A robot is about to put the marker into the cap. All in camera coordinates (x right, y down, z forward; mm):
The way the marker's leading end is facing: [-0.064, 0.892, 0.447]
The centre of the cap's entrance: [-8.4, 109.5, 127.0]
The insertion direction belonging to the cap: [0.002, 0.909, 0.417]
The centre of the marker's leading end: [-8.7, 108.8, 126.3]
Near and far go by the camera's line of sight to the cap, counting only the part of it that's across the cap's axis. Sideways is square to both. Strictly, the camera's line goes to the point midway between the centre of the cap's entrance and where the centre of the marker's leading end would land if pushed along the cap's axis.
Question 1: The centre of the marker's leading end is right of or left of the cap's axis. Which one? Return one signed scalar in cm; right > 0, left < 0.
0.0
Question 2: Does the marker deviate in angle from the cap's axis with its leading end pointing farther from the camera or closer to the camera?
farther
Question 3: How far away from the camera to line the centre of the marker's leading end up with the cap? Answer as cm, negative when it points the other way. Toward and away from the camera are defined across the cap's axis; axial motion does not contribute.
0.0
